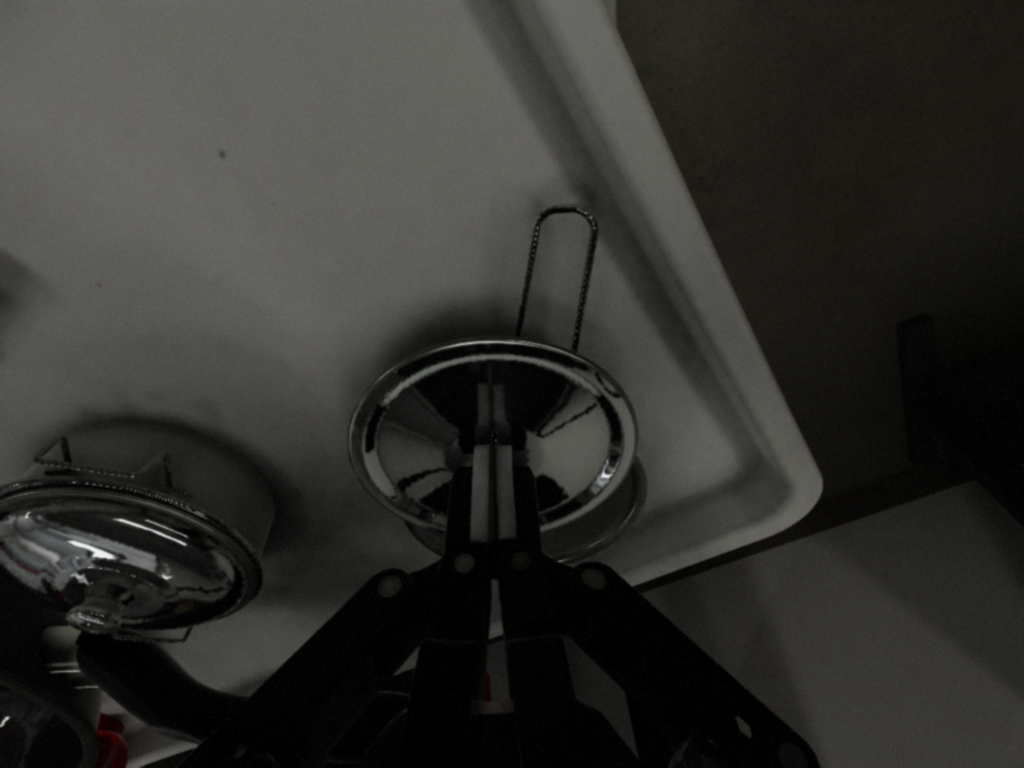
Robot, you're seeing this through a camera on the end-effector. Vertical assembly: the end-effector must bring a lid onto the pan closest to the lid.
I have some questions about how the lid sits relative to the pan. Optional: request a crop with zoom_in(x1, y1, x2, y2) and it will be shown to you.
zoom_in(180, 0, 760, 580)
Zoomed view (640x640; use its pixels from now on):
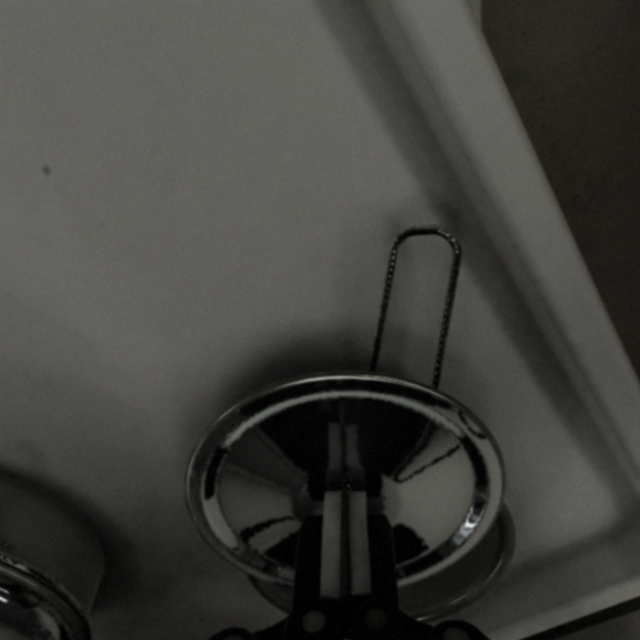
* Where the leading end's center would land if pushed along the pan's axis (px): x=347, y=493
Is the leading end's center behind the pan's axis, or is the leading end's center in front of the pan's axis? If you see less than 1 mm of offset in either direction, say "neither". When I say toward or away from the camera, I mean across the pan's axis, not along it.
In front
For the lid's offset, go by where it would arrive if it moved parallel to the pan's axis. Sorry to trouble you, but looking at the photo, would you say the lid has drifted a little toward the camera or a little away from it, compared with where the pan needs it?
toward
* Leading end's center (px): x=347, y=497
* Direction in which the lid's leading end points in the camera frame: [-0.05, -0.64, 0.77]
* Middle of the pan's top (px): x=380, y=559
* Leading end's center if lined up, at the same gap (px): x=380, y=563
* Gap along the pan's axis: 1.9 mm
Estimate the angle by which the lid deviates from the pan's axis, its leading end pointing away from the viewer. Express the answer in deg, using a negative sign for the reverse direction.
-1
